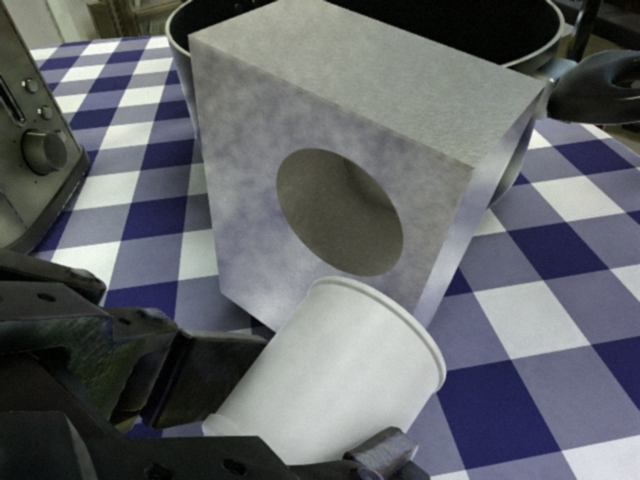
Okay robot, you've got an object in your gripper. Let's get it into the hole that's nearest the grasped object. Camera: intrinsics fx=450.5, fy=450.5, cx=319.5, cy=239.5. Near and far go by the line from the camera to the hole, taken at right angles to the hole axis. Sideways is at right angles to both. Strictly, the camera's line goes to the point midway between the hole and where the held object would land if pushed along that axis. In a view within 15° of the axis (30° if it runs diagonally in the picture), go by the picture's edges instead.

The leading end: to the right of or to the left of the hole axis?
Right

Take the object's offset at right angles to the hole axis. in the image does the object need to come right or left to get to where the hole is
left

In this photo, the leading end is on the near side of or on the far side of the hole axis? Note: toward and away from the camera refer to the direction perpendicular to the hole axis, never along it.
Far side

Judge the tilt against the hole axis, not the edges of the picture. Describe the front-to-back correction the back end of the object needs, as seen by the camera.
Leaning toward the camera

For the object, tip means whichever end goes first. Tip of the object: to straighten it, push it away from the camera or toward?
Away

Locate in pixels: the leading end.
(373, 334)

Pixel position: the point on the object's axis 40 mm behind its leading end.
(284, 451)

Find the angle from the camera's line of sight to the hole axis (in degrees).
51°

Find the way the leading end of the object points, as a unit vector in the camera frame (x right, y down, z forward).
[0.60, -0.60, 0.52]

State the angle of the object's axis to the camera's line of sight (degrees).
63°

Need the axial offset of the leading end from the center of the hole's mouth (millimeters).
19.7 mm

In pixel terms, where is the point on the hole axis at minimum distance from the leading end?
(296, 251)

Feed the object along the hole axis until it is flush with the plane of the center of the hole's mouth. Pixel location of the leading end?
(405, 292)
